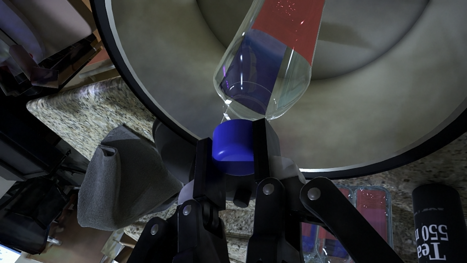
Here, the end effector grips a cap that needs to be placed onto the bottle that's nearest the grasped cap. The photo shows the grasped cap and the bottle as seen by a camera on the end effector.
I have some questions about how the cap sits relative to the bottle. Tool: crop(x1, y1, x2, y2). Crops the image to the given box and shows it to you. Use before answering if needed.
crop(180, 100, 280, 200)
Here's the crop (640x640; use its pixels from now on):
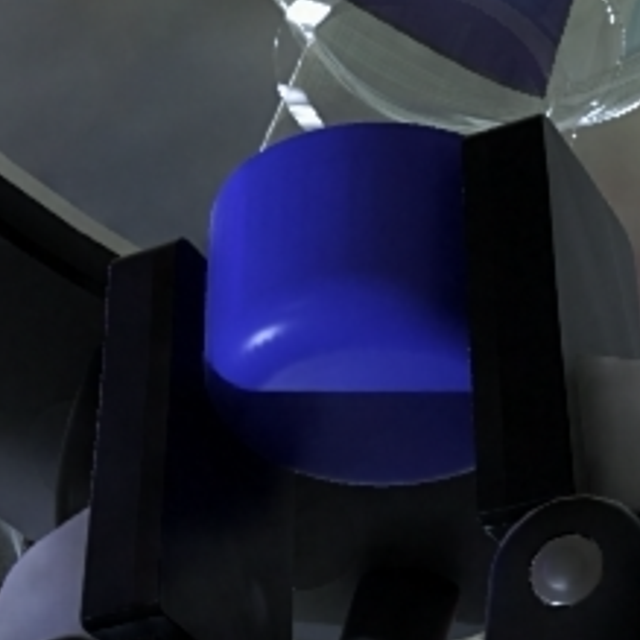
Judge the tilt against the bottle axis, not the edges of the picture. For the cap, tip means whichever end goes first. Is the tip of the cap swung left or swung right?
It's swung left.
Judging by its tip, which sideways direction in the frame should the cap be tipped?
Right
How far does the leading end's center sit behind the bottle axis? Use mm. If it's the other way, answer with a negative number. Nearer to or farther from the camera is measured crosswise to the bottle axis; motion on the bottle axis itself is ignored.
-4.2
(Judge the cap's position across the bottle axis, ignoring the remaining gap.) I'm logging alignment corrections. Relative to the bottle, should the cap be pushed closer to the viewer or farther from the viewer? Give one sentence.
It should be pushed farther from the viewer.
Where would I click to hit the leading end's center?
[380, 228]
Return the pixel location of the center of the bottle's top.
[383, 195]
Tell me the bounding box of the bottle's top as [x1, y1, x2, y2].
[258, 101, 513, 280]
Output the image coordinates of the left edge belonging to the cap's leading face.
[212, 205]
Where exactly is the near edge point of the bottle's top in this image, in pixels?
[414, 114]
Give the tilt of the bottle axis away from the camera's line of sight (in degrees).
52
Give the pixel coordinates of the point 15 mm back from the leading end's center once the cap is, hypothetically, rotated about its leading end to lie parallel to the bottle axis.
[332, 358]
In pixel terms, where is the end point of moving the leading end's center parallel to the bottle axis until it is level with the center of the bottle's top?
[401, 172]
